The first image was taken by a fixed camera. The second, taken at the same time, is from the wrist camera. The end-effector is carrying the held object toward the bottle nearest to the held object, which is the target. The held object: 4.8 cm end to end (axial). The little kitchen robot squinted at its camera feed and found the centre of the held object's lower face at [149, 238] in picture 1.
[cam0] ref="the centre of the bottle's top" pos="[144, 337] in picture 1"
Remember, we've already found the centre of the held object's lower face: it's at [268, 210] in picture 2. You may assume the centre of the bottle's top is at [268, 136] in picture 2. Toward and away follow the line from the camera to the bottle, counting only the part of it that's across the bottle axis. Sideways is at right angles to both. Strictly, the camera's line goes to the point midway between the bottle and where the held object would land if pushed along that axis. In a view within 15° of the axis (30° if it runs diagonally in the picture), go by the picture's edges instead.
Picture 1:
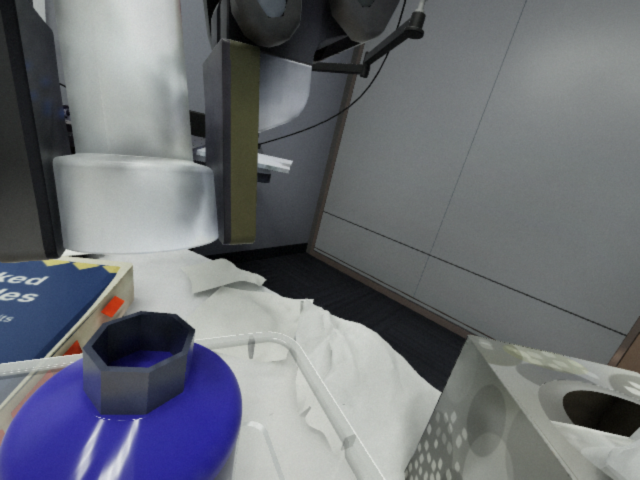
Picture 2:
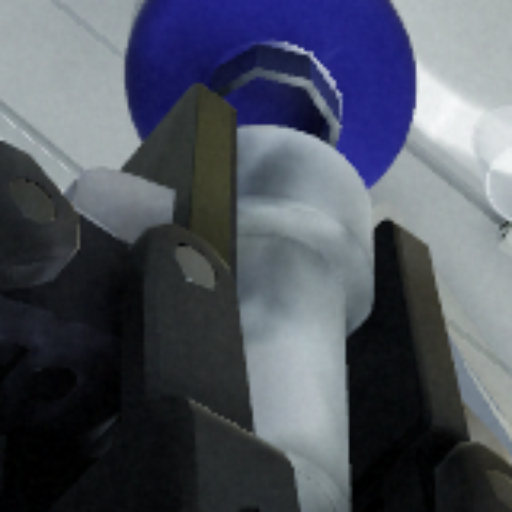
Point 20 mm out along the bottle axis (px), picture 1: [149, 262]
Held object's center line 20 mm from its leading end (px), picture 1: [141, 138]
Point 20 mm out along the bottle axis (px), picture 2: [265, 192]
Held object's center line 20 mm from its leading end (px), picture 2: [259, 315]
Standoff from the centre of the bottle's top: 25.8 mm
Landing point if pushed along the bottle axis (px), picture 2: [272, 135]
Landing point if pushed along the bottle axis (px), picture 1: [143, 339]

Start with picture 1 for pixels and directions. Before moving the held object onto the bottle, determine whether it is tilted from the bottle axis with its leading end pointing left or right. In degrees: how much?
Right, 6°

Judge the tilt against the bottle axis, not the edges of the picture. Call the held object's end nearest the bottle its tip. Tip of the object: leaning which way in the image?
Right

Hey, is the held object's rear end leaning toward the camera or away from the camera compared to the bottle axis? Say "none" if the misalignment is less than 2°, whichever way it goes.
Away

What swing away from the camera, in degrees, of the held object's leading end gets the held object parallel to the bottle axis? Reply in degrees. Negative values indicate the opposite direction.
10

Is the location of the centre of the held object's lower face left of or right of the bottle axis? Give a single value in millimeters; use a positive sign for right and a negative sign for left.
-0.3

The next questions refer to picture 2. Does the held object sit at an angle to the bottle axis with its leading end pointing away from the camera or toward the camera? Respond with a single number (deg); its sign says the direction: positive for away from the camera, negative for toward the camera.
-12

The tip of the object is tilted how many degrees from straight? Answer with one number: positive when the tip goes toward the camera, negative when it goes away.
+12°

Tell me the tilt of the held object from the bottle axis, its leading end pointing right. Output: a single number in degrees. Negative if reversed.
1
